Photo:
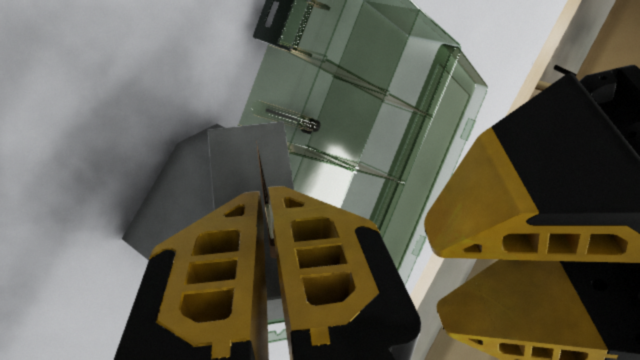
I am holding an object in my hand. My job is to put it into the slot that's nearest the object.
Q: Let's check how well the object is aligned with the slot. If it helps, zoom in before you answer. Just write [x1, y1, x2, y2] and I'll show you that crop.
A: [110, 0, 440, 330]
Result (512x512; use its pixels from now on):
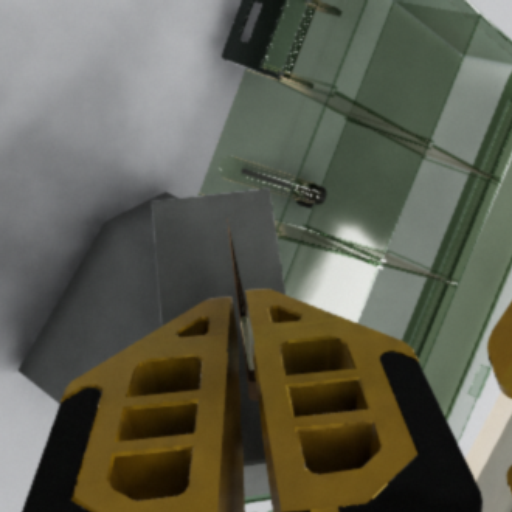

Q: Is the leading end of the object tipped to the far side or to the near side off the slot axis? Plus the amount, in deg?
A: Far side, 13.6°

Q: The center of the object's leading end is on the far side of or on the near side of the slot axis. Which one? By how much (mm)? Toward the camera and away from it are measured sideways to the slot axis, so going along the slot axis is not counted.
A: 0 mm
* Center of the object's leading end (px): [240, 287]
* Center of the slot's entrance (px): [244, 301]
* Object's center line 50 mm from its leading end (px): [231, 221]
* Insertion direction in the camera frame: [-0.04, 0.46, 0.89]
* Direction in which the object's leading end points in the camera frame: [-0.07, 0.24, 0.97]
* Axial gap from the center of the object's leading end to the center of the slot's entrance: 8 mm
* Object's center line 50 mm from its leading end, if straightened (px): [227, 161]
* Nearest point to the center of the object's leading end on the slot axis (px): [243, 286]
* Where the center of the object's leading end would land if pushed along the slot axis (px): [242, 302]
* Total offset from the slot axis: 1 mm
